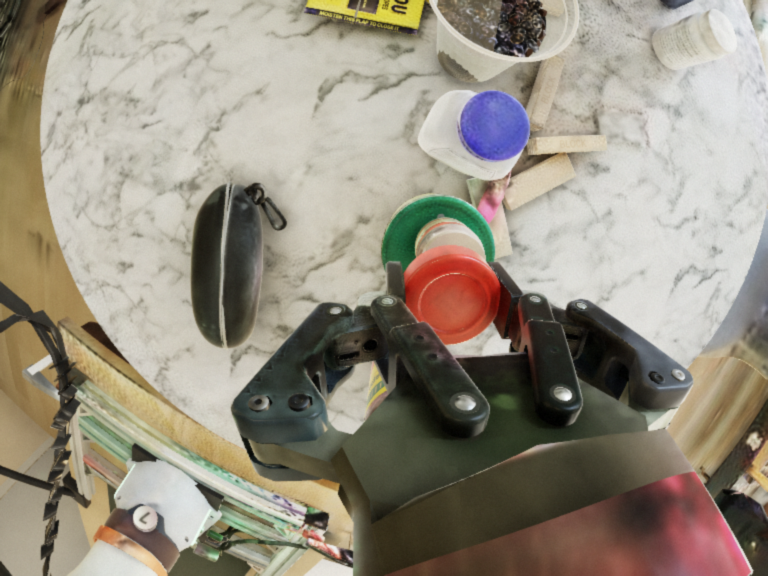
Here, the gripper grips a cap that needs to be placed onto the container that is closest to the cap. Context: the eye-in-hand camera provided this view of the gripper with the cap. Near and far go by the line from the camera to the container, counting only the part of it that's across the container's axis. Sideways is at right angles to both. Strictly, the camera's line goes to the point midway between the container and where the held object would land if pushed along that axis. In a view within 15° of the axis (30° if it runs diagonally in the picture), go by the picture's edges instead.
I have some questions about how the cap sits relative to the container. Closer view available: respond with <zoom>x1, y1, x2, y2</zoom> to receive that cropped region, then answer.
<zoom>330, 200, 510, 380</zoom>
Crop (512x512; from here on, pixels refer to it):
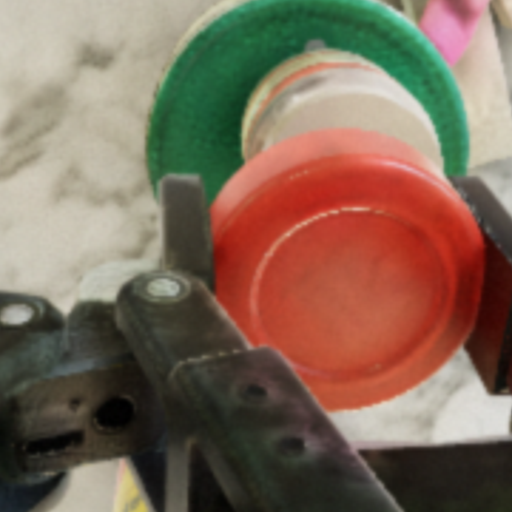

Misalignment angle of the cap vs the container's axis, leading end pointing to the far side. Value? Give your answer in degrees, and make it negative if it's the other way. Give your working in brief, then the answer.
Leading end at [333, 255]
10 mm back along its center line: [344, 285]
If it were straight, that would be at [342, 276]
The difference has a component of 9.6 px to the far side
At about 6.14 px/mm, that's 9.6 / 6.14 = 1.6 mm
Its tail end leans asin(1.6 / 10) = 9° that way, so its leading end points to the near side
So: -9

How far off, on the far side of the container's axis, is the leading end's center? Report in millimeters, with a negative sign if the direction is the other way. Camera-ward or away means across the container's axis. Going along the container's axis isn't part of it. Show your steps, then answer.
Leading end at [333, 255], container at [354, 184]
Gap along the axis ≈ 53.9 mm
Pushed straight on, it lands at [300, 175]
Its miss has a component of 33.0 px to the near side
Scale that way ≈ 4.53 px/mm
Offset = 33.0 / 4.53 = 7.3 mm
So: -7.3
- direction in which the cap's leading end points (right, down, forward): [-0.01, -0.45, 0.89]
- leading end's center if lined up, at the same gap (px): [404, 266]
